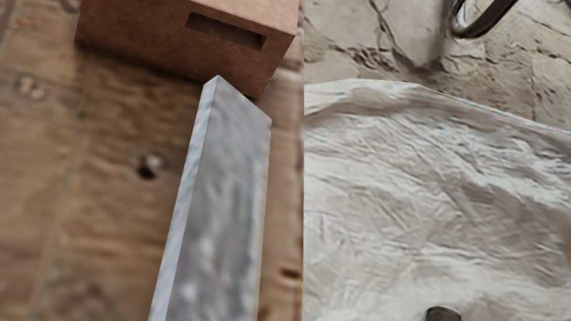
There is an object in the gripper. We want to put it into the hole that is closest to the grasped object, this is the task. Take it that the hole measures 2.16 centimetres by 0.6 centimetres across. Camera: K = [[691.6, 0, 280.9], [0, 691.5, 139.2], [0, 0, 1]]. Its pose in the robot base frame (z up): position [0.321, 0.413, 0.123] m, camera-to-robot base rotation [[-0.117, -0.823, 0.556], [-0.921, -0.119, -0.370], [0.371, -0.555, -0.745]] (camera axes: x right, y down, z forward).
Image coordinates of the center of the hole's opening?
(226, 31)
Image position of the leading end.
(240, 101)
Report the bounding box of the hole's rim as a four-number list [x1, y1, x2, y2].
[184, 11, 267, 51]
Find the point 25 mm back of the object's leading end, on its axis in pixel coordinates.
(230, 168)
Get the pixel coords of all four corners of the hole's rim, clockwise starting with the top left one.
(190, 11), (267, 36), (260, 51), (184, 26)
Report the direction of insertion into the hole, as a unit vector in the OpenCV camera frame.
[0.06, -0.79, 0.62]
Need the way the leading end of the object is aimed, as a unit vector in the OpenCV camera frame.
[0.05, -0.66, 0.75]
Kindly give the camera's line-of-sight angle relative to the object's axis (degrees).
39
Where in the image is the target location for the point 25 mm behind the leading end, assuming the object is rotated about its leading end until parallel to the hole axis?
(230, 181)
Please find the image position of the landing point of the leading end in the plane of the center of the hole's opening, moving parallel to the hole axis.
(247, 47)
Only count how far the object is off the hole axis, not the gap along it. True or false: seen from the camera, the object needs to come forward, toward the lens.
True
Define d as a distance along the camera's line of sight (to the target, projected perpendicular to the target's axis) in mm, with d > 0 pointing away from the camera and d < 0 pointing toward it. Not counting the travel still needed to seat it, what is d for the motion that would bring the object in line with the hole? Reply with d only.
-5
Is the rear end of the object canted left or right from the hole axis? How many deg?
1° left
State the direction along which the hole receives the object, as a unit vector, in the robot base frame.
[0.98, -0.19, 0.00]
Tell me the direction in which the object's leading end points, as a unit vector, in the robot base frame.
[0.95, -0.25, -0.17]
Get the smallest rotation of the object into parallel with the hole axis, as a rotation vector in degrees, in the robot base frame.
[-2, -10, 4]
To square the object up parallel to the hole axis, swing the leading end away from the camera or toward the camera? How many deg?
10° toward
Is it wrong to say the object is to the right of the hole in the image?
No
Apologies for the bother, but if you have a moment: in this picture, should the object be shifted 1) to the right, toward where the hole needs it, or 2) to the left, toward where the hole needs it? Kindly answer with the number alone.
2
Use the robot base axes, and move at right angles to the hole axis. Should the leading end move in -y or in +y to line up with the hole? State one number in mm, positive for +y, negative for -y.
7
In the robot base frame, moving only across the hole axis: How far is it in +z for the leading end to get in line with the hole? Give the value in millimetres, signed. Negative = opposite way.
3
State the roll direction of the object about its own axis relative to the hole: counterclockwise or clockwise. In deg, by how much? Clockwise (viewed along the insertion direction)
27° clockwise
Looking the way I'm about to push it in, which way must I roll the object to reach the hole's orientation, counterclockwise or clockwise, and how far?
Counterclockwise, 27°.
